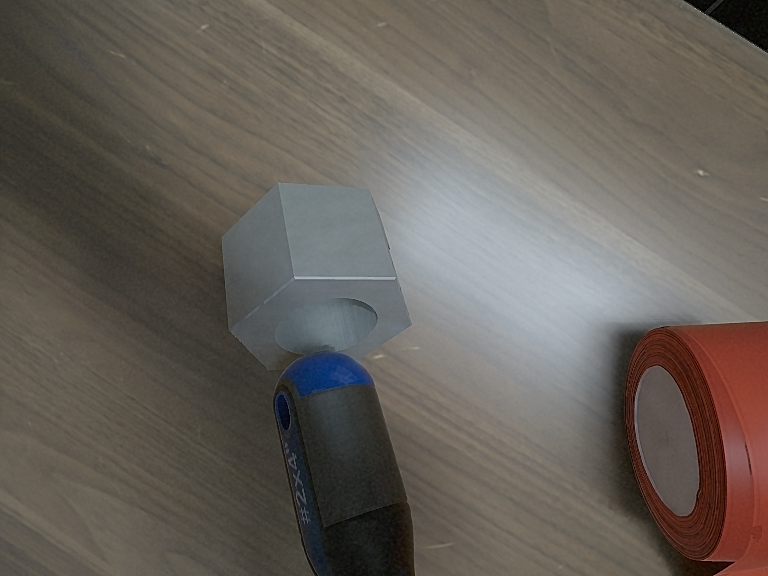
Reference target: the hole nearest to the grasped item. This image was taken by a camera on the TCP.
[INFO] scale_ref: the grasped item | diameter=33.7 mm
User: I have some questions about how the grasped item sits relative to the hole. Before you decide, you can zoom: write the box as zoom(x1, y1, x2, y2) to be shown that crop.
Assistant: zoom(80, 186, 470, 576)
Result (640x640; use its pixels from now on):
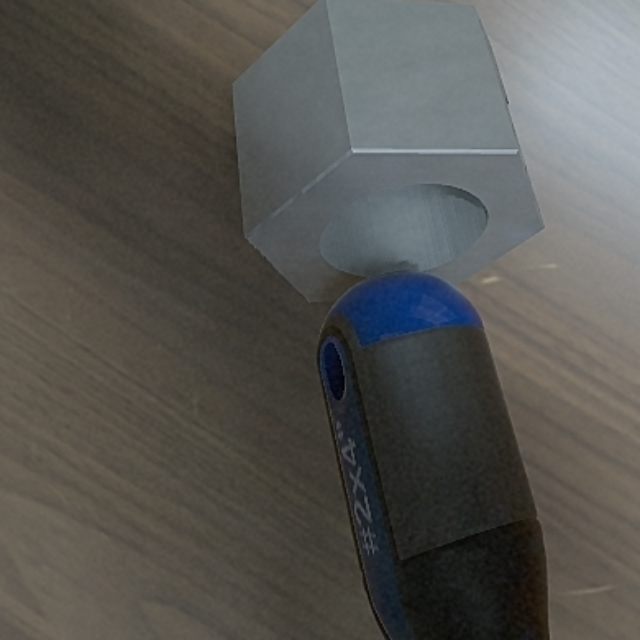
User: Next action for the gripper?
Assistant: Tilt the grasped item's back end 3 degrees left and 10 degrees closer to the camera, pivoting on its leading end. Shift the grasped item 6 mm right and 2 mm farther from the camera. Then slide it straight in.
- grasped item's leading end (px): (384, 279)
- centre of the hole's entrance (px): (405, 233)
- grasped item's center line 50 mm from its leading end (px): (447, 532)
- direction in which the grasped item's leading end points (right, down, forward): [-0.28, -0.88, 0.39]
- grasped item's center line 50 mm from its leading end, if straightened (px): (429, 530)
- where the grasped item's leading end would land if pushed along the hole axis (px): (376, 235)
